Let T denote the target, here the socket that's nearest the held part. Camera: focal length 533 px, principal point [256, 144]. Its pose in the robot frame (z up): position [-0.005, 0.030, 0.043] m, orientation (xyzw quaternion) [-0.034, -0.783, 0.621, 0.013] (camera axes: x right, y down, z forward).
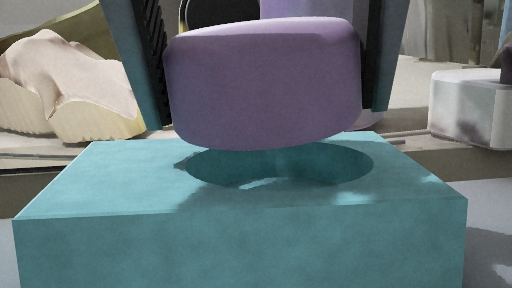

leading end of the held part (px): [267, 119]
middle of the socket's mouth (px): [278, 161]
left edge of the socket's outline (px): [185, 162]
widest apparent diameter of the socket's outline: 190 px
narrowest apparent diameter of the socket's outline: 50 px
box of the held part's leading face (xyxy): [175, 95, 361, 151]
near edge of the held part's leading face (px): [267, 150]
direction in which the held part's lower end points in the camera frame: [0.10, 0.94, 0.32]
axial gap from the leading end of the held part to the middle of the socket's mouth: 12.9 mm
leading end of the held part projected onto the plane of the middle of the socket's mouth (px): [268, 160]

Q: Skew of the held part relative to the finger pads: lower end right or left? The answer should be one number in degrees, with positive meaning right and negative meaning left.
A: 1

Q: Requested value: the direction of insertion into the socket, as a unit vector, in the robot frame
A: [0.00, 0.00, -1.00]

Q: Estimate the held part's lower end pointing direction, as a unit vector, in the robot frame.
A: [-0.08, -0.09, -0.99]

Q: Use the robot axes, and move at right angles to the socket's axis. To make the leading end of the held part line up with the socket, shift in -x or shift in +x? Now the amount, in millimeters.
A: 3.1 mm -x

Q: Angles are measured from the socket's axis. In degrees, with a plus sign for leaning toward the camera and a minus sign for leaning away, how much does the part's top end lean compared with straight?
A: +6°

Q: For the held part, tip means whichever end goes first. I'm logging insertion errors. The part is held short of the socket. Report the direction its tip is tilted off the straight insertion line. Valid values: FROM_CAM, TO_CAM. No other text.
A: FROM_CAM

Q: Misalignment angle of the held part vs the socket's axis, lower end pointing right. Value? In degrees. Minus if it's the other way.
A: 4
